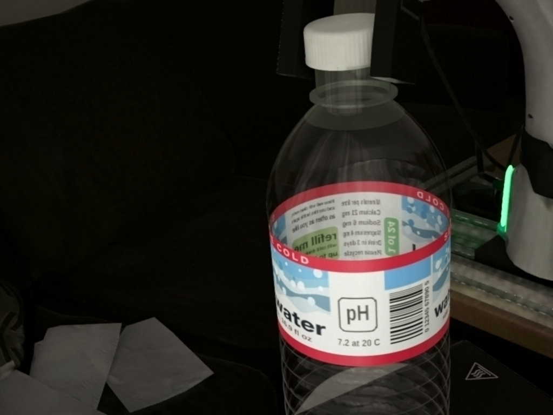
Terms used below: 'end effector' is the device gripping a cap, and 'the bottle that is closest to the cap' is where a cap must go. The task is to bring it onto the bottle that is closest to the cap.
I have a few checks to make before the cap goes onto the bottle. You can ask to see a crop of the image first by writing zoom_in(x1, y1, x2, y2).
zoom_in(260, 0, 440, 180)
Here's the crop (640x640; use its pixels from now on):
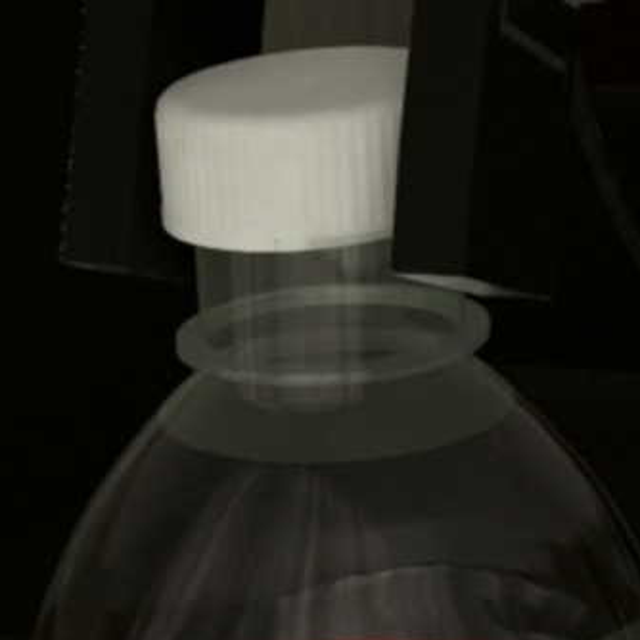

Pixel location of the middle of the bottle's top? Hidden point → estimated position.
x=331, y=323

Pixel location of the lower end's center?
x=315, y=205

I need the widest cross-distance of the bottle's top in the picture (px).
313 px

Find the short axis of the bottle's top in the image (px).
89 px

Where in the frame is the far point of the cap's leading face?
x=313, y=165

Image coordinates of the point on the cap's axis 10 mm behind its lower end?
x=306, y=94

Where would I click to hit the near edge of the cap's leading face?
x=317, y=249

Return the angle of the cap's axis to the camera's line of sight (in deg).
74°

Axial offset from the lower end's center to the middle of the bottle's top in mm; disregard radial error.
10 mm

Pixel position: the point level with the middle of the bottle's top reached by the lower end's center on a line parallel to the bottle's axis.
x=321, y=316

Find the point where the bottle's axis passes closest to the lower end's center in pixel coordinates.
x=326, y=210

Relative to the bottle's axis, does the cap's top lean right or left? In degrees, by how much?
left, 1°

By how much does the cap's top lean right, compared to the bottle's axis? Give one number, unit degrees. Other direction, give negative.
-1

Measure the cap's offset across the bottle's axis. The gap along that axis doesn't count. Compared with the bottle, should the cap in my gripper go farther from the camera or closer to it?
It should go closer to the camera.

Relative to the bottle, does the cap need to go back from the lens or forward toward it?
Forward toward the lens, 2 mm.

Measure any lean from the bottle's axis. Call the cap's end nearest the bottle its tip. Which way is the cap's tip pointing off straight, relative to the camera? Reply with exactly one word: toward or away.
away

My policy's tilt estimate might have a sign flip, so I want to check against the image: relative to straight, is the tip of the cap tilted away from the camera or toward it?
The tip is tilted away from the camera.
